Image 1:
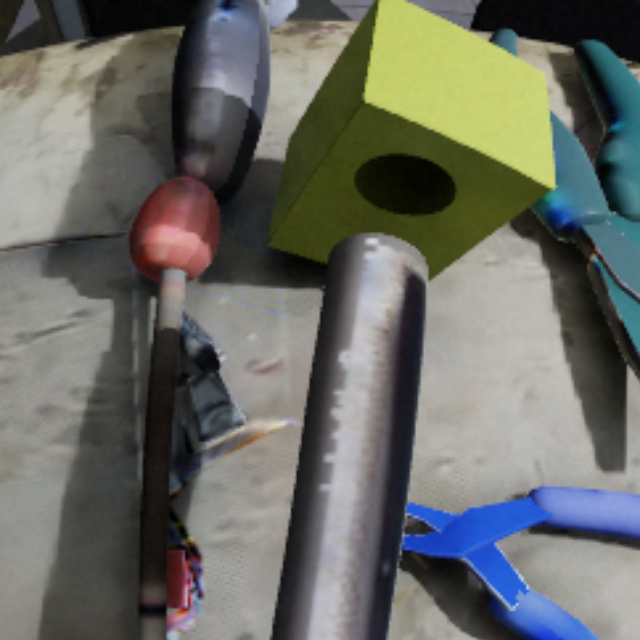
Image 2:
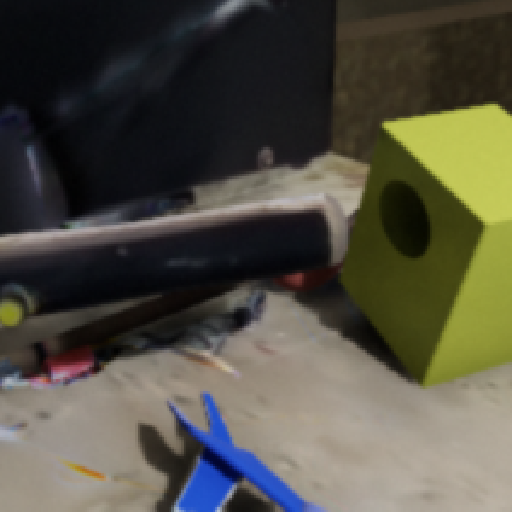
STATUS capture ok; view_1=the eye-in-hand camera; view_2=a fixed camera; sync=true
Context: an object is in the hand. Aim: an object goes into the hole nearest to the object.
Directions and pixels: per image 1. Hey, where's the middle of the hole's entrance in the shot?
(405, 186)

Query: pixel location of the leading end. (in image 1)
(378, 261)

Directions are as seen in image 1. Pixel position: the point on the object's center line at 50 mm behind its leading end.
(347, 530)

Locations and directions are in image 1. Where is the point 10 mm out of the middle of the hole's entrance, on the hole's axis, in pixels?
(401, 226)

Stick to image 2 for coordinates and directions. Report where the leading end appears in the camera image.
(330, 229)

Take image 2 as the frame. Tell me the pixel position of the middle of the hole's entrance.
(403, 219)

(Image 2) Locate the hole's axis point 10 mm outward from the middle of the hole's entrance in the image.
(369, 226)

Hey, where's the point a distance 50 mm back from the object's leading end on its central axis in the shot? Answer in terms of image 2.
(138, 258)

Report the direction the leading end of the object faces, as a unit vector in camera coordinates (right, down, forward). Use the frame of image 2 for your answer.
[0.93, -0.11, 0.34]

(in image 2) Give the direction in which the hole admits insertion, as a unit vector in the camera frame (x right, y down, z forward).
[0.93, -0.16, 0.33]

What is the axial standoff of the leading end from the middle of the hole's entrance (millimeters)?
18.9 mm

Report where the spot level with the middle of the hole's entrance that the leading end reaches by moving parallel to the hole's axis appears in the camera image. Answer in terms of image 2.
(394, 215)

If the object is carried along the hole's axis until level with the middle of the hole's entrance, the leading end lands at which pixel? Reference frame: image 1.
(386, 184)

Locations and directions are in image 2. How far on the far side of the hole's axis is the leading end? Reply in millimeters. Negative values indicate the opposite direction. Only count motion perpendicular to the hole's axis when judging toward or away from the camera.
+3.3

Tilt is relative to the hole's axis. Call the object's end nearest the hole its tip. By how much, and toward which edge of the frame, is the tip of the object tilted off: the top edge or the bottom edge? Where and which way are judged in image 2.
2.8° toward the bottom edge

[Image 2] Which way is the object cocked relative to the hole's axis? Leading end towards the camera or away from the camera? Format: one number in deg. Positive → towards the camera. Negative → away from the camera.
-1.2
